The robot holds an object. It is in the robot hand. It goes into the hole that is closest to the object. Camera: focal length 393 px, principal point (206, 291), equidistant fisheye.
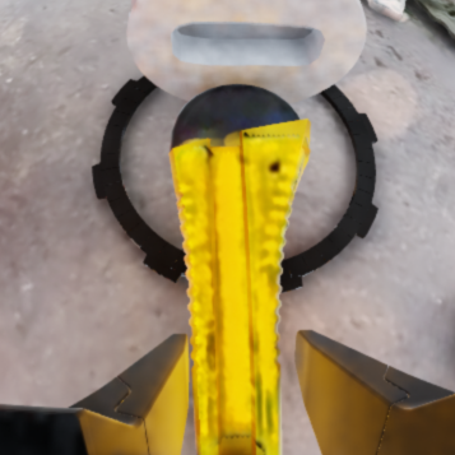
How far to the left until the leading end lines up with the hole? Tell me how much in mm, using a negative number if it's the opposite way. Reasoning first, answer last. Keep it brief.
Leading end at (235, 89), hole at (248, 45)
Gap along the axis ≈ 0.5 mm
Pushed straight in, it lands at (235, 88)
Its miss has a component of 15.6 px to the left
Scale that way ≈ 3.27 px/mm
Offset = 15.6 / 3.27 = 4.8 mm
Answer: -4.8
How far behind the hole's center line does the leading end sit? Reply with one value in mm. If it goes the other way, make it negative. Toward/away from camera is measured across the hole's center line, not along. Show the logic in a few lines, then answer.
Leading end at (235, 89), hole at (248, 45)
Gap along the axis ≈ 0.5 mm
Pushed straight in, it lands at (235, 88)
Its miss has a component of 42.1 px away from the viewer
Scale that way ≈ 2.06 px/mm
Offset = 42.1 / 2.06 = 20.4 mm
Answer: +20.4
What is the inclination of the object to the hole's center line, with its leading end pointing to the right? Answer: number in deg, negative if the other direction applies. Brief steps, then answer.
Leading end at (235, 89)
50 mm back along its center line: (245, 234)
If it were straight, that would be at (242, 232)
The difference has a component of 2.1 px to the right
At about 3.53 px/mm, that's 2.1 / 3.53 = 0.6 mm
Its back end leans asin(0.6 / 50) = 1° that way, so its leading end points to the left
Answer: -1
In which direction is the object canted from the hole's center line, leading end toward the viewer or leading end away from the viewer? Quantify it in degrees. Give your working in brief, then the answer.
Leading end at (235, 89)
50 mm back along its center line: (245, 234)
If it were straight, that would be at (242, 232)
The difference has a component of 2.7 px away from the viewer
At about 1.06 px/mm, that's 2.7 / 1.06 = 2.5 mm
Its back end leans asin(2.5 / 50) = 3° that way, so its leading end points toward the viewer
Answer: Toward, 3 deg
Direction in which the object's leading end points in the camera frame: [-0.03, -0.99, 0.11]
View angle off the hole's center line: 45 deg
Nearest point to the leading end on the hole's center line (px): (248, 46)
